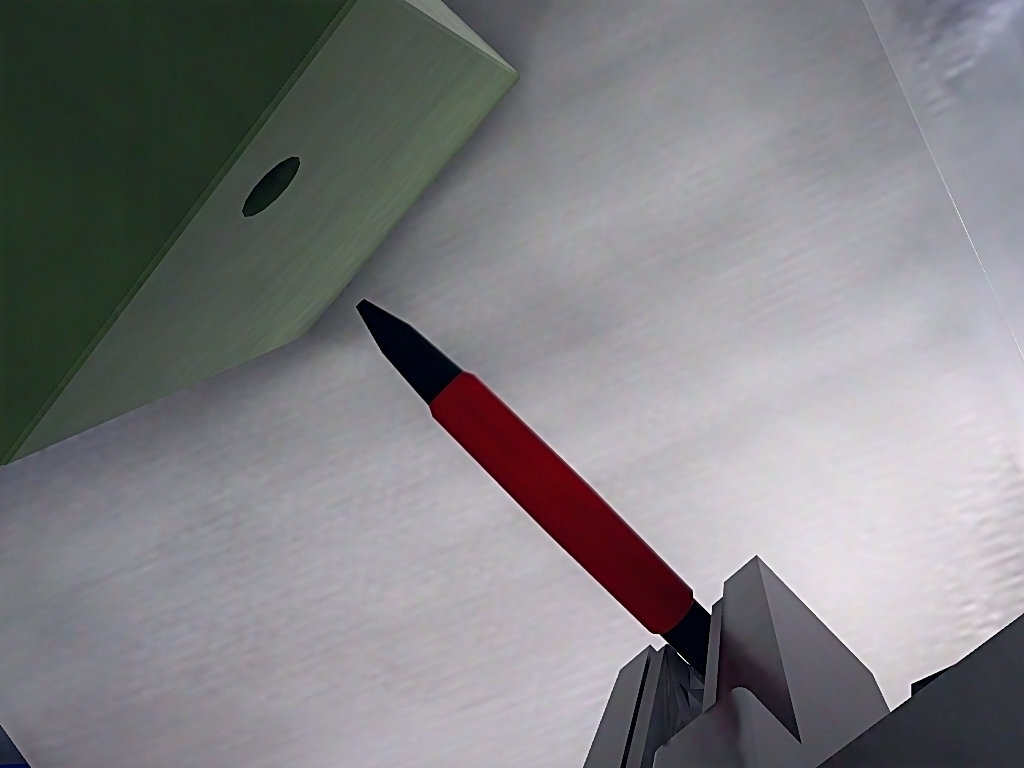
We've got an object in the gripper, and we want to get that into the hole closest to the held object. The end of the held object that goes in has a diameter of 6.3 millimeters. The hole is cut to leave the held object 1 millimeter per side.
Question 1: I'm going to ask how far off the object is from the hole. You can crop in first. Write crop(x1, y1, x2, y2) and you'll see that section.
crop(70, 0, 690, 620)
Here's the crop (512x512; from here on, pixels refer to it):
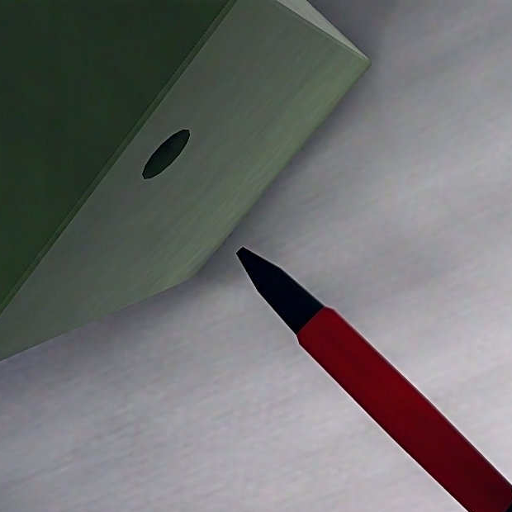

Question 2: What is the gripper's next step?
Shift the object 2.5 mm toward the top of the picture and 4.5 mm to the far side. Then guide it straight in.

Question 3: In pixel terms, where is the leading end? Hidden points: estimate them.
(239, 250)

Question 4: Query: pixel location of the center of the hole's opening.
(166, 154)

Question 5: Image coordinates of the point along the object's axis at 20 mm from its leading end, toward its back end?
(357, 367)

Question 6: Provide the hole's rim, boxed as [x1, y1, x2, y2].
[142, 129, 189, 178]

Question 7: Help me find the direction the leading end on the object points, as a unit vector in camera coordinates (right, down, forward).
[-0.71, -0.70, 0.00]

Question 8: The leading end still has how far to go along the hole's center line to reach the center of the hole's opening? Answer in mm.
15.6 mm

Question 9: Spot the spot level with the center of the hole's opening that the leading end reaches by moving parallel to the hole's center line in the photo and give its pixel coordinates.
(143, 161)

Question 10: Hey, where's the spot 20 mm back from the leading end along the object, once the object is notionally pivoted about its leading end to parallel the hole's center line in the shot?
(361, 363)
